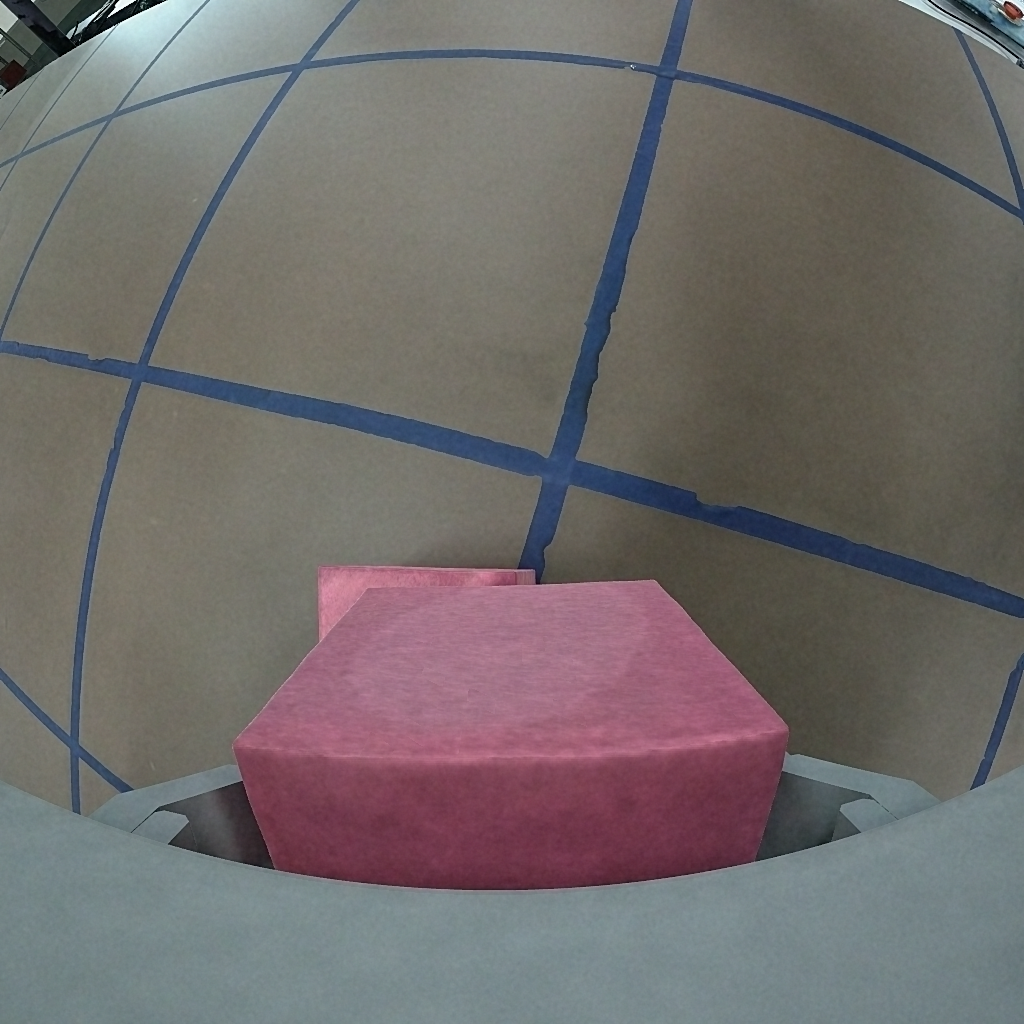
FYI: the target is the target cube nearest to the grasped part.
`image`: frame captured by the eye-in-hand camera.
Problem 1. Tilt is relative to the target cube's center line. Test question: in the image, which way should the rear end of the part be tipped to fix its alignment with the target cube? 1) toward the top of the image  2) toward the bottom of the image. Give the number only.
1
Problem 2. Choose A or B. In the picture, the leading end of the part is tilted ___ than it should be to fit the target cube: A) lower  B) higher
B
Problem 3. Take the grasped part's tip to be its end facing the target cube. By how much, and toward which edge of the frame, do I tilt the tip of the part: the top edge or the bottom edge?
13.7° toward the bottom edge
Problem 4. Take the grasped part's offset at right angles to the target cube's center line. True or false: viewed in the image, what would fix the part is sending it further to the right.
False
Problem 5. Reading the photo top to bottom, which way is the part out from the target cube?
Toward the bottom
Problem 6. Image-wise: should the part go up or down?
Up
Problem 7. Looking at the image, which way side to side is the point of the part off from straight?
Left
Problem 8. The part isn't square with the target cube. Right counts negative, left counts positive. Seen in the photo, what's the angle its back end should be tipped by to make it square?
7.6°
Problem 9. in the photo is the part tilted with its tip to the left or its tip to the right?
left
